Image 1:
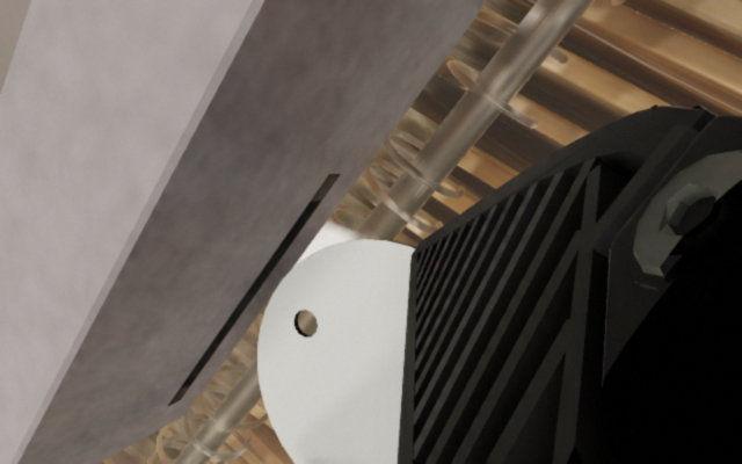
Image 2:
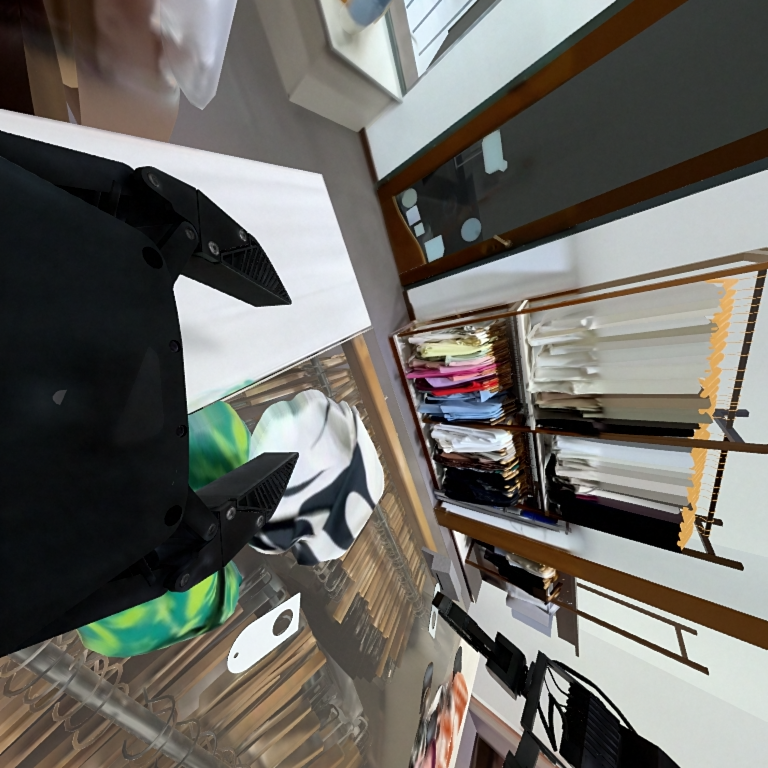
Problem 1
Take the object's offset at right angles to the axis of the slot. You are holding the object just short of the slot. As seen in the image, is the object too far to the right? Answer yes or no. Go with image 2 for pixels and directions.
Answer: No
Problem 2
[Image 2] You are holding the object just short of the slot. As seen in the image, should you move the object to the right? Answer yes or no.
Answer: Yes
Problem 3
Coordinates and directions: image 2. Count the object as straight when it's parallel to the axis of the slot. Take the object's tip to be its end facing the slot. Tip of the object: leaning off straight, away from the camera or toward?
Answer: Toward
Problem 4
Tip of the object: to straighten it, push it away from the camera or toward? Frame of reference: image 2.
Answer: Away
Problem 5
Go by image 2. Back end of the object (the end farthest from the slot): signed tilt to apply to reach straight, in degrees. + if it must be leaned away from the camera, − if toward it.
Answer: -7°
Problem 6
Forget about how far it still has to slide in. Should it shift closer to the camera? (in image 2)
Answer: Yes
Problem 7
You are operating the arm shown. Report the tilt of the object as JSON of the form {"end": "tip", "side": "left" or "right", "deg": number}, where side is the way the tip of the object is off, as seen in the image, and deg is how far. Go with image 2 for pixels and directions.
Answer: {"end": "tip", "side": "left", "deg": 2}
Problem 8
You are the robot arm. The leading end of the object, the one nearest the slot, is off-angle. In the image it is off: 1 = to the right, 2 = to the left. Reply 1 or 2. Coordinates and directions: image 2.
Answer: 2
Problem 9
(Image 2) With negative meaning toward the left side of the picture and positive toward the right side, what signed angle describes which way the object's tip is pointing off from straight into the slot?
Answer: -2°
